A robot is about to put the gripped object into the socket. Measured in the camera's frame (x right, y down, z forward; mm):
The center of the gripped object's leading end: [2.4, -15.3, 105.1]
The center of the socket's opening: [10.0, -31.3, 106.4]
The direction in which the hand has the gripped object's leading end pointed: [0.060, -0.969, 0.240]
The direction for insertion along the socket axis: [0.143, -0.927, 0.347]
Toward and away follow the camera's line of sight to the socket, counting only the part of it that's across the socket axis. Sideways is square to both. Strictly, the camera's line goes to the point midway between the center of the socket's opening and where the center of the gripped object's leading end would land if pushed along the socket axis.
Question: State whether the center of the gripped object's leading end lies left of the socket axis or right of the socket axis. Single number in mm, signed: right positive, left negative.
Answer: -5.2
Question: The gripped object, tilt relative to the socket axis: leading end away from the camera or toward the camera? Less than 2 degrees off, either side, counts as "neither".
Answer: toward
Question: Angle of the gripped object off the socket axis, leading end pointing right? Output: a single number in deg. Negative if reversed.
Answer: -5
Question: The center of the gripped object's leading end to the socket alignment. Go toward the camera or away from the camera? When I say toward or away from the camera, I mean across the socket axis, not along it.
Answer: toward
